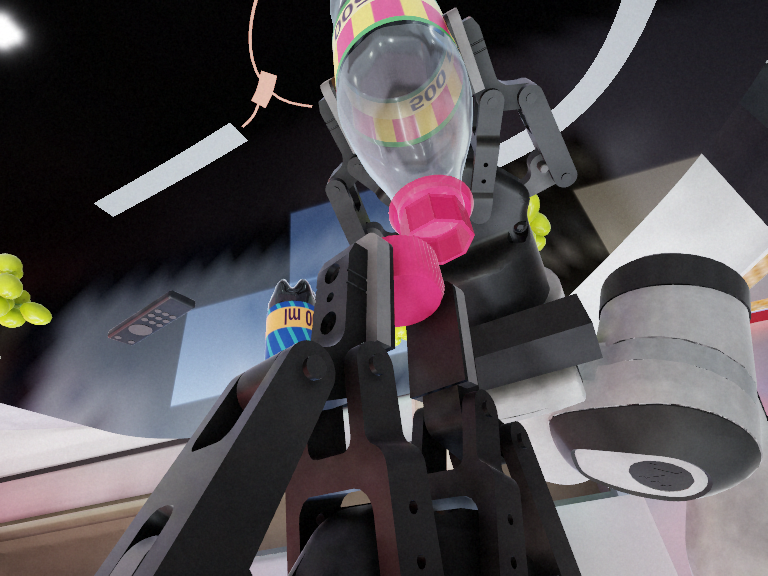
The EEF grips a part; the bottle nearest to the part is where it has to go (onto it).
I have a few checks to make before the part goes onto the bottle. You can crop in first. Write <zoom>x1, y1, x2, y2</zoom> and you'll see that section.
<zoom>290, 170, 530, 410</zoom>
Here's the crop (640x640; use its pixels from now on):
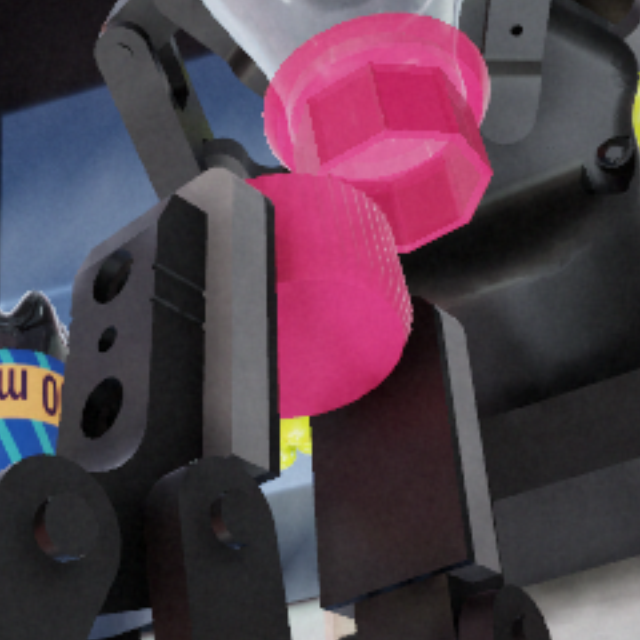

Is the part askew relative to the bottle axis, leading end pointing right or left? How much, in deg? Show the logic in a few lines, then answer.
Leading end at [277, 259]
10 mm back along its center line: [287, 317]
If it were straight, that would be at [287, 320]
The difference has a component of 1.0 px right
At about 7.96 px/mm, that's 1.0 / 7.96 = 0.1 mm
Its back end leans asin(0.1 / 10) = 1° that way, so its leading end points left
Answer: Left, 1°

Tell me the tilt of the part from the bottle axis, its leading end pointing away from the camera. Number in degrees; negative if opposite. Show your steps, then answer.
If it were straight, the part would be seen about 52° from end-on
It's seen about 47° from end-on
Its back end leans 52 - 47 = 5° closer to the camera, so its leading end points farther from the camera
Answer: 5

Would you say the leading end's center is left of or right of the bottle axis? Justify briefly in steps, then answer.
Leading end at [277, 259], bottle at [398, 195]
Gap along the axis ≈ 5.6 mm
Pushed straight on, it lands at [272, 226]
Its miss has a component of 130.3 px left
Scale that way ≈ 7.56 px/mm
Offset = 130.3 / 7.56 = 17.2 mm
Answer: Left

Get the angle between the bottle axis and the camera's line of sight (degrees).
50°

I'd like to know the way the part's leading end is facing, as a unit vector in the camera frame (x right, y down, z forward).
[-0.11, -0.76, 0.64]
